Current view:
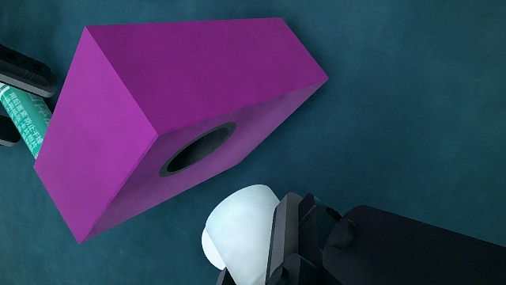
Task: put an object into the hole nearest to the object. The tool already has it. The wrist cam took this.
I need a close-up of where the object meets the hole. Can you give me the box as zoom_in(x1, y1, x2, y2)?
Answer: zoom_in(110, 90, 300, 280)
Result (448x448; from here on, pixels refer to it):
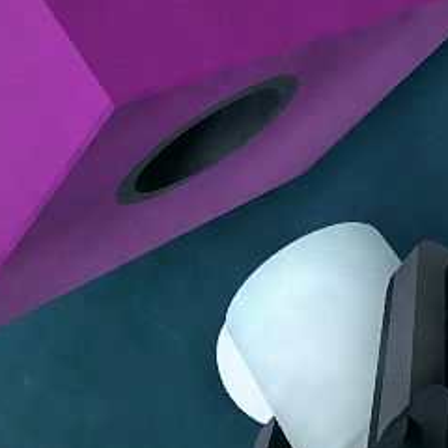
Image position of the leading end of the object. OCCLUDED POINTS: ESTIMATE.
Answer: (306, 285)
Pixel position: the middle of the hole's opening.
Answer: (210, 141)
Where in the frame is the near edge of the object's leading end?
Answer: (281, 247)
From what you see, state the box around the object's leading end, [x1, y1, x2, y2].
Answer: [225, 221, 381, 343]
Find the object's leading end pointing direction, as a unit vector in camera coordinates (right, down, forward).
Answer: [-0.51, -0.65, 0.56]
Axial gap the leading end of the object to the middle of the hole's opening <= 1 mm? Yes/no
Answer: No
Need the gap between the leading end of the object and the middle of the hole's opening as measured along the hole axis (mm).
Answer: 25.4
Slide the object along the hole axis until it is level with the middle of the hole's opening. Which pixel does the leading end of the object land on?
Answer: (205, 138)
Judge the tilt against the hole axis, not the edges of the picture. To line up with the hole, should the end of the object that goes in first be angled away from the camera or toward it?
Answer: toward
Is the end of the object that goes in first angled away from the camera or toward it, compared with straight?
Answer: away
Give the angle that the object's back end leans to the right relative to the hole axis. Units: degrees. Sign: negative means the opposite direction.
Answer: -1
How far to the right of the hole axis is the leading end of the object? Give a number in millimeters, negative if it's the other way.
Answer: -0.4
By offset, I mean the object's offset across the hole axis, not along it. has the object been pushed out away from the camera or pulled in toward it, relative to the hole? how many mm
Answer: pulled in toward the camera, 2.8 mm
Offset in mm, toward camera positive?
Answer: 2.8 mm
